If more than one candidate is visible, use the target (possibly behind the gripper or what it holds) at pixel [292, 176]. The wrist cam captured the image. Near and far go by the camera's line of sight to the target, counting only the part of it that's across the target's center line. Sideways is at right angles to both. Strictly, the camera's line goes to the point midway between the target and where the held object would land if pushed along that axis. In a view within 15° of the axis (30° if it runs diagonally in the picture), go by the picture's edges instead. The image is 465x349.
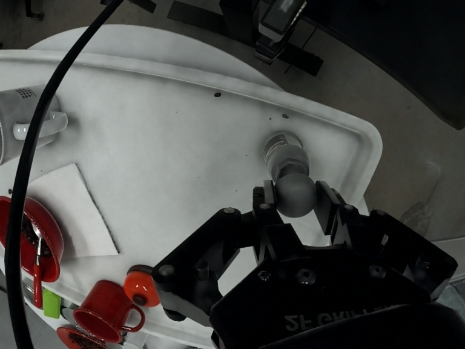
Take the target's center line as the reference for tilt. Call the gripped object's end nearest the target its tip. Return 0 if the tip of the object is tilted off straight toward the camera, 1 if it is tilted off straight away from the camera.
0

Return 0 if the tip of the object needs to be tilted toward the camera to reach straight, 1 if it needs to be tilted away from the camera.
1

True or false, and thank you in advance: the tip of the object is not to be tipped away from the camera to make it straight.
False

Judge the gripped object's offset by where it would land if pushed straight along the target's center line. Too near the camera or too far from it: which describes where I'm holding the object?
Too far from it.

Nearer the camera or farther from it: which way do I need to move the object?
Nearer the camera.

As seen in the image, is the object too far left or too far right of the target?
Too far left

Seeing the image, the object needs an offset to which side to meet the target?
The right

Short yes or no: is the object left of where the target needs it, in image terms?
Yes
